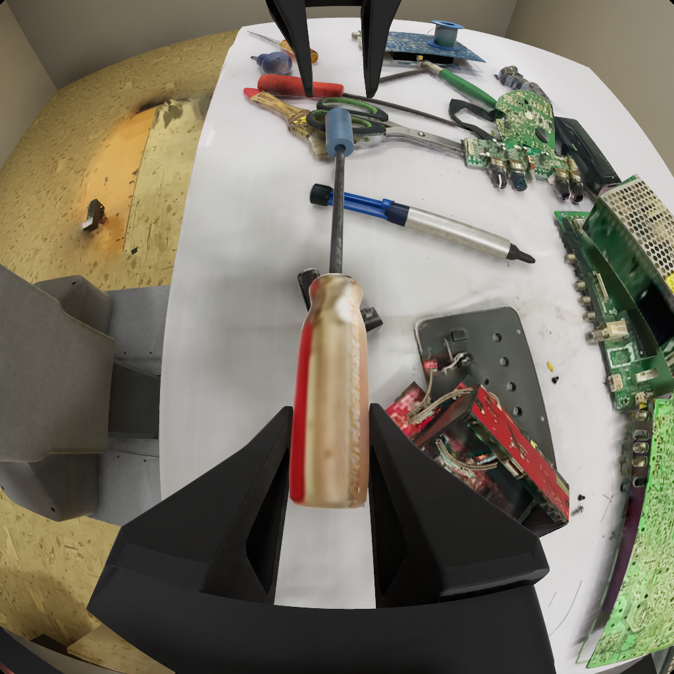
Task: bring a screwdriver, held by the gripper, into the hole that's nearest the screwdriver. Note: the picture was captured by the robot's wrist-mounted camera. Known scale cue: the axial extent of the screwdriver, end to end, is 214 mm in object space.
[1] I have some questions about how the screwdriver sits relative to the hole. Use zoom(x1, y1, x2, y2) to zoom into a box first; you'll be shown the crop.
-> zoom(260, 90, 360, 190)
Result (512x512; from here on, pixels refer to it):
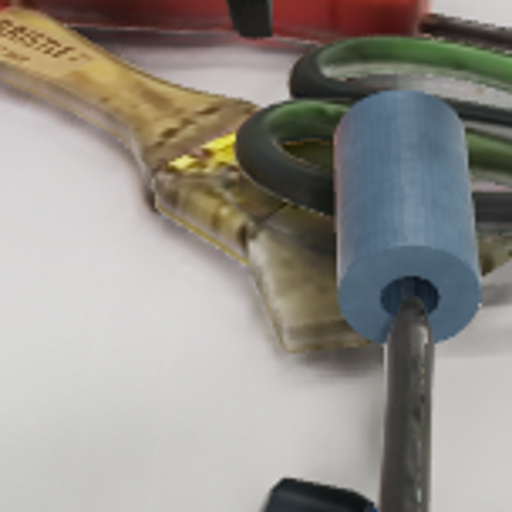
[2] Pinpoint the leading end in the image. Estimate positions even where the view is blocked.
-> (412, 305)
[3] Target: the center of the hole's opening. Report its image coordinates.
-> (410, 298)
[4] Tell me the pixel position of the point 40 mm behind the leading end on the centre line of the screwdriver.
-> (404, 457)
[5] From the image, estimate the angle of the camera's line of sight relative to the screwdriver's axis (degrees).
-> 28°
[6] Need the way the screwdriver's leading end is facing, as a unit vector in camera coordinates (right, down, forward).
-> [0.03, -0.87, 0.49]
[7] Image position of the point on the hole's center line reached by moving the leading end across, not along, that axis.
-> (410, 308)
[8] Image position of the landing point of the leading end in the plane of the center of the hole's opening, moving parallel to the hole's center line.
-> (411, 295)
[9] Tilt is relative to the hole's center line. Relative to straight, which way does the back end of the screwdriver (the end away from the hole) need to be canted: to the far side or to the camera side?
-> Far side
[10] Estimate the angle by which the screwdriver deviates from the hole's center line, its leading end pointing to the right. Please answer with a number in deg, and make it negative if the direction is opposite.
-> 3
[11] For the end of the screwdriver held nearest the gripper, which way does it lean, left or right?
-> left
